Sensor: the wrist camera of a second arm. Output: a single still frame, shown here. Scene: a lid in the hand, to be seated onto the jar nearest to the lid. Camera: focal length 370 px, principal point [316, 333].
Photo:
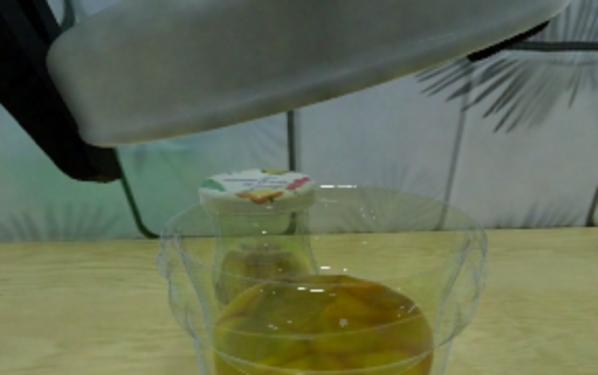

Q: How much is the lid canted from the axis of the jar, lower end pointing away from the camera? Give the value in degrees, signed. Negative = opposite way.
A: 5

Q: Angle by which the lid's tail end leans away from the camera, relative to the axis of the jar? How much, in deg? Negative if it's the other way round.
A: -5

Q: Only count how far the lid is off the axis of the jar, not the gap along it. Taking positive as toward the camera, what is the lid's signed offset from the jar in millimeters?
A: +2.5 mm

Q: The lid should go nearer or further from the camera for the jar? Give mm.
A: Further, 2.5 mm.

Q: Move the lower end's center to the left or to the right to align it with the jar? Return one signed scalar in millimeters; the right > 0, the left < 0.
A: 2.4

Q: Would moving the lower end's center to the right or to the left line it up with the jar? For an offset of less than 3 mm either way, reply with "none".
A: none

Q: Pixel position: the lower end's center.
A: [307, 68]

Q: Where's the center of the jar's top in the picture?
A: [322, 216]

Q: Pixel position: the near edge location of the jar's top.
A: [326, 293]

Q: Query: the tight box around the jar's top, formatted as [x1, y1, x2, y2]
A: [157, 179, 489, 291]

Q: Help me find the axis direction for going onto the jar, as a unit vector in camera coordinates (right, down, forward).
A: [0.00, 0.82, 0.58]

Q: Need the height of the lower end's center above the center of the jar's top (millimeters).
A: 20.7

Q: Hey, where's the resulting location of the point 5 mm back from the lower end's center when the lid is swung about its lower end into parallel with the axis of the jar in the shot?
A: [306, 19]

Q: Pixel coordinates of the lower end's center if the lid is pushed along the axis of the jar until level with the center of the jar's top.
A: [308, 221]

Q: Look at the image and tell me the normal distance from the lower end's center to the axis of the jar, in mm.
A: 3.4
